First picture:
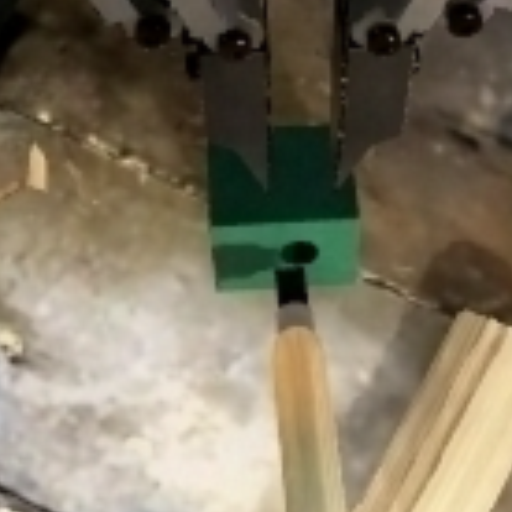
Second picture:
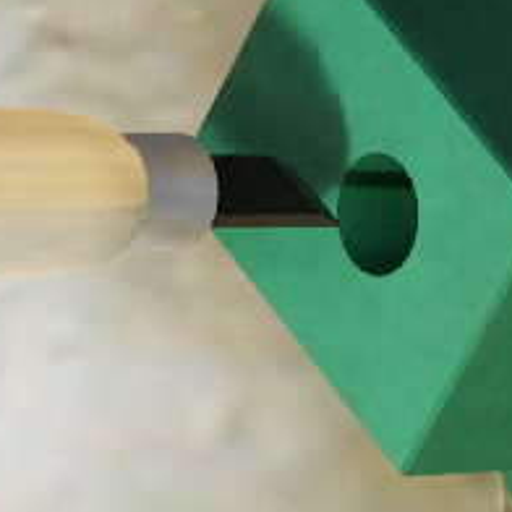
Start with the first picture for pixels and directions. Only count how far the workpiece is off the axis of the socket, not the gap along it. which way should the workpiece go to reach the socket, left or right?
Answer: right

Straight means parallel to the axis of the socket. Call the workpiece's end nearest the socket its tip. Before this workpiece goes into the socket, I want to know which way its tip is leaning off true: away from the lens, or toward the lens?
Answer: Away from the lens

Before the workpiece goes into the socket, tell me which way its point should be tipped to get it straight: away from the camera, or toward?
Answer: Toward

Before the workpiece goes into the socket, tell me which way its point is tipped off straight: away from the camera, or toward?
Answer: Away
